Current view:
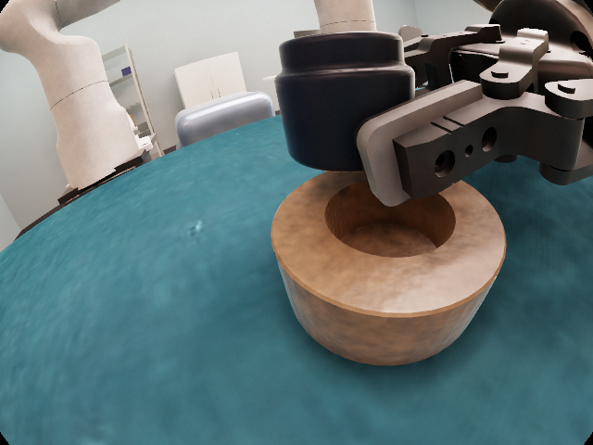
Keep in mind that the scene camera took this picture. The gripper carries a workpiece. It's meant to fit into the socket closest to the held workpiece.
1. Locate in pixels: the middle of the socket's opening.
(390, 209)

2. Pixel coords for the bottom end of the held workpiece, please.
(350, 146)

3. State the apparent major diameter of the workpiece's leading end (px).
123

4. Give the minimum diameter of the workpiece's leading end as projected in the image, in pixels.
46

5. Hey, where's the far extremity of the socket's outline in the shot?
(386, 178)

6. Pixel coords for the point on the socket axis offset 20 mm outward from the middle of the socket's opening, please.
(392, 147)

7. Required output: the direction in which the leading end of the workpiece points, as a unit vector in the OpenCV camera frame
[0.15, 0.78, 0.60]

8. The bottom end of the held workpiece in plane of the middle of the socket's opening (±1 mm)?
No

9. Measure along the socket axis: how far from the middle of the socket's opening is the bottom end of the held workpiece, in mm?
15.9 mm

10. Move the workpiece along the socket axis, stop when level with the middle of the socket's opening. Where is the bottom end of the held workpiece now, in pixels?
(353, 189)

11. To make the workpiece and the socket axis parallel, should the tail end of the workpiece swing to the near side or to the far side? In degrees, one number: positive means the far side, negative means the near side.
+1

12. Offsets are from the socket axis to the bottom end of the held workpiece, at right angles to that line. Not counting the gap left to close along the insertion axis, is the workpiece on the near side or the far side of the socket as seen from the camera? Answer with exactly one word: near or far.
far
